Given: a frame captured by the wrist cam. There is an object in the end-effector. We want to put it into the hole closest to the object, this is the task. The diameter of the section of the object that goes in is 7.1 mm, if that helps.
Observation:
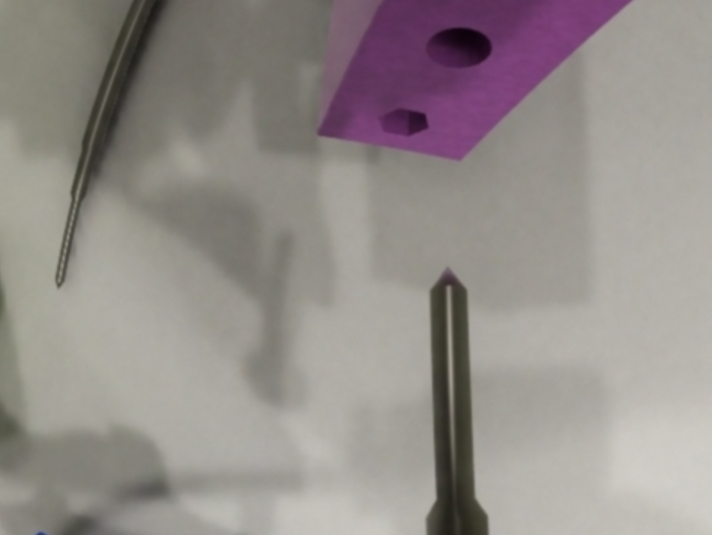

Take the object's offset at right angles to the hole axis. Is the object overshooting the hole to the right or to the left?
left
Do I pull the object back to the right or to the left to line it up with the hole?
right
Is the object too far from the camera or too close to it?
Too far from the camera, by 4.9 mm.
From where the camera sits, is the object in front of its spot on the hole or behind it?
behind
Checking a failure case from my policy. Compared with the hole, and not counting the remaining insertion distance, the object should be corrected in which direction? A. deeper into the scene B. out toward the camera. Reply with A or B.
B
